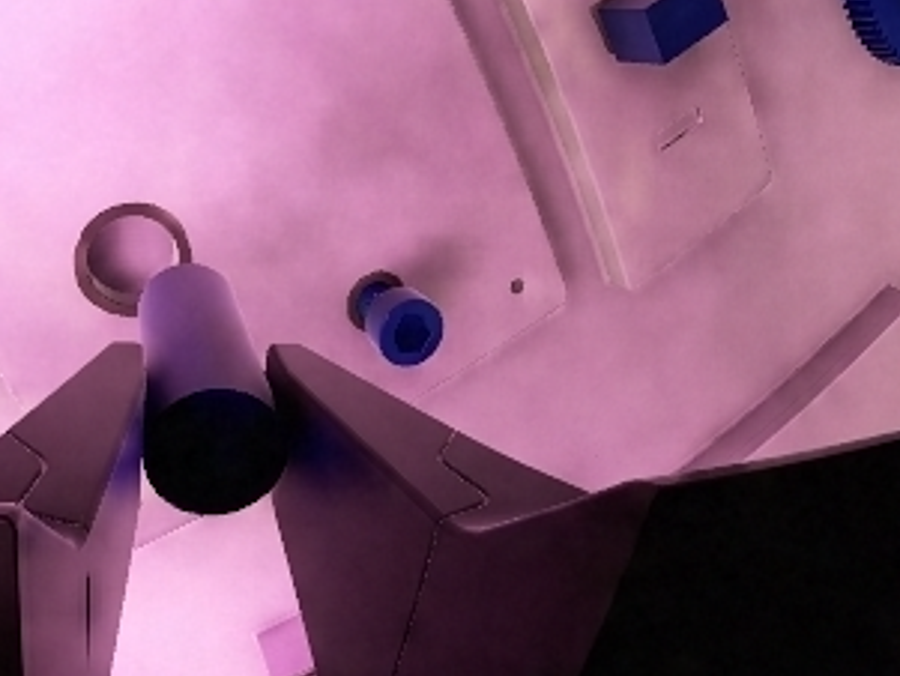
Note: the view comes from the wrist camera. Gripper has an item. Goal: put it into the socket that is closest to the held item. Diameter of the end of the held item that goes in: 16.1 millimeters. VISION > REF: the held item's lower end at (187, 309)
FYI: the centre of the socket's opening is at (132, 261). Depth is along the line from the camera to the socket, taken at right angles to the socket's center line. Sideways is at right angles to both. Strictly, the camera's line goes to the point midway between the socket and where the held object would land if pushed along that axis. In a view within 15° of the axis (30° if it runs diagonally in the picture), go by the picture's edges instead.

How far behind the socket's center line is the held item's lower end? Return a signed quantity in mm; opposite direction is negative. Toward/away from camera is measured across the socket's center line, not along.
5
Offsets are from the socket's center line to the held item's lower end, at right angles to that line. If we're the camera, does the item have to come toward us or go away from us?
toward us
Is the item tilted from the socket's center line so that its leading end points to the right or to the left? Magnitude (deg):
Right, 4.3 deg
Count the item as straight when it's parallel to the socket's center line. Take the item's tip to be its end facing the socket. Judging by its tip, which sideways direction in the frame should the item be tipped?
Left
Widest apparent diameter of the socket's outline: 94 px
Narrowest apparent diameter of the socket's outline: 88 px
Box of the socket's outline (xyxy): [86, 216, 178, 305]
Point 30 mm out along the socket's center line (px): (149, 312)
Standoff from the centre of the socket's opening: 21 mm
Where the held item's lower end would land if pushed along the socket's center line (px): (171, 274)
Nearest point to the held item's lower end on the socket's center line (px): (143, 295)
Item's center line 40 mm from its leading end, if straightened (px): (235, 413)
